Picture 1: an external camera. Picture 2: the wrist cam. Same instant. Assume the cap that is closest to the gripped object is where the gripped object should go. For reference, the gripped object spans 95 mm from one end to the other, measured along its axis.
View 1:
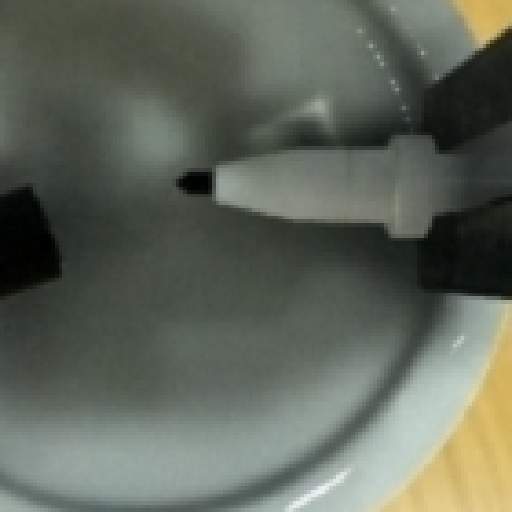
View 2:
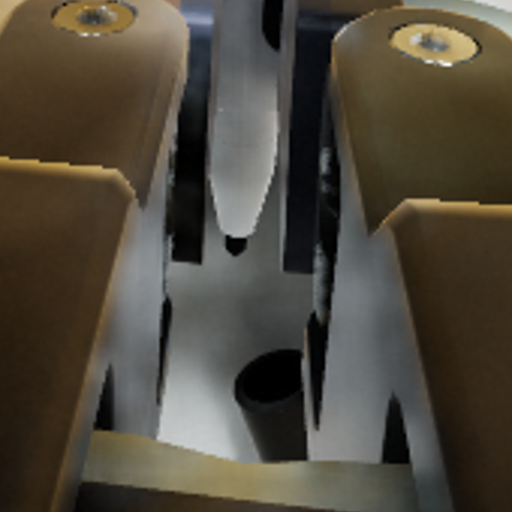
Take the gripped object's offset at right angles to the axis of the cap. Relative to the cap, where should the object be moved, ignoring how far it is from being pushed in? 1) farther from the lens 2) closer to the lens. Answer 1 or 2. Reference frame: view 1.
2
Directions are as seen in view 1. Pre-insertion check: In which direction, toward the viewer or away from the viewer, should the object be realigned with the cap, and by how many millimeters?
Toward the viewer, 3.6 mm
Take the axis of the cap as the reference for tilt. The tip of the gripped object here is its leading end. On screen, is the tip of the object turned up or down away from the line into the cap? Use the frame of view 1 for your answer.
up
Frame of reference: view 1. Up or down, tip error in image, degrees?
Up 22°
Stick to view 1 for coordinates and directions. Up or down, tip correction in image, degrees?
Down 22°
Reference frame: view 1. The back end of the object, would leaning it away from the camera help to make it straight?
Yes
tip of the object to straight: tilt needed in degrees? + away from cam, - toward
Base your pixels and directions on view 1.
-8°
